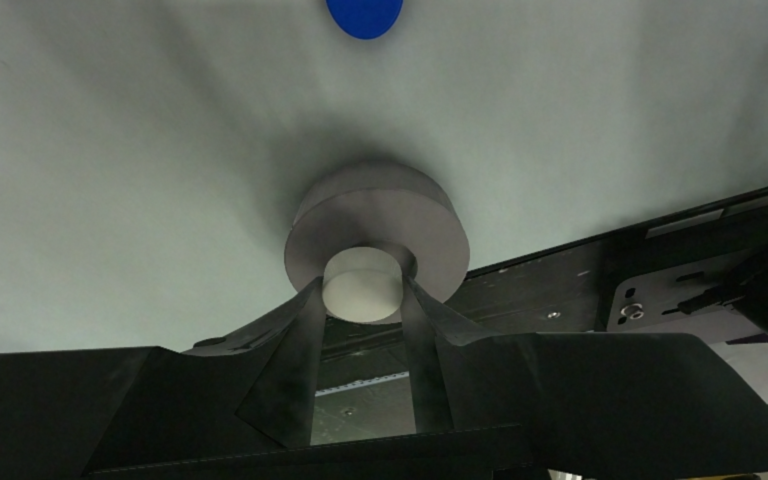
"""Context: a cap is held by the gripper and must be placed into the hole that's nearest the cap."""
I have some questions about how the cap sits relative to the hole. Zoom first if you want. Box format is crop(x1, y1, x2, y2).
crop(260, 150, 480, 370)
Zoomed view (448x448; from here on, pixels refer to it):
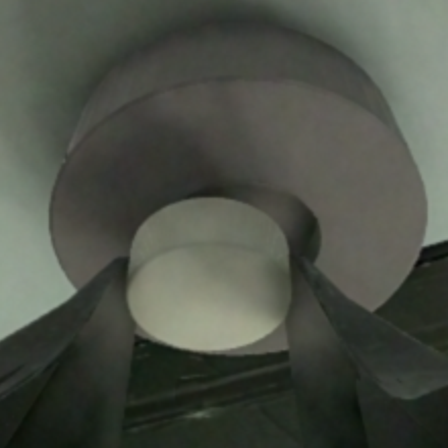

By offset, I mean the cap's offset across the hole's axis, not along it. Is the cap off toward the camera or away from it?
toward

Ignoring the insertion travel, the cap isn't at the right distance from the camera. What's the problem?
It's too close to the camera.

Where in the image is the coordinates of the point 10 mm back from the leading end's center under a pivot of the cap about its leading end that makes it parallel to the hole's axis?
(209, 284)

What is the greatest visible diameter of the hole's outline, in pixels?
163

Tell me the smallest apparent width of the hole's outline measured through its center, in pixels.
117

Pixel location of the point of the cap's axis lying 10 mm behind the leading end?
(209, 285)

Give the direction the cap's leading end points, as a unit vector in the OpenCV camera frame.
[-0.04, -0.61, 0.79]

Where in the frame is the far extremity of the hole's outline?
(239, 298)

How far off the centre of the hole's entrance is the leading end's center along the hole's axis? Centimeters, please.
0.7 cm

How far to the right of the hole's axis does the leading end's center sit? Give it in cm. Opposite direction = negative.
-0.8

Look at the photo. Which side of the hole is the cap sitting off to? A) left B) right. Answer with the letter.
A

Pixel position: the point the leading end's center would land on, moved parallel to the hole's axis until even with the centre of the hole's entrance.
(211, 239)

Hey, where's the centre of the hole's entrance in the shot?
(240, 245)

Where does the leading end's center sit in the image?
(210, 257)

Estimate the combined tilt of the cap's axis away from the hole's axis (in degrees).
0.4
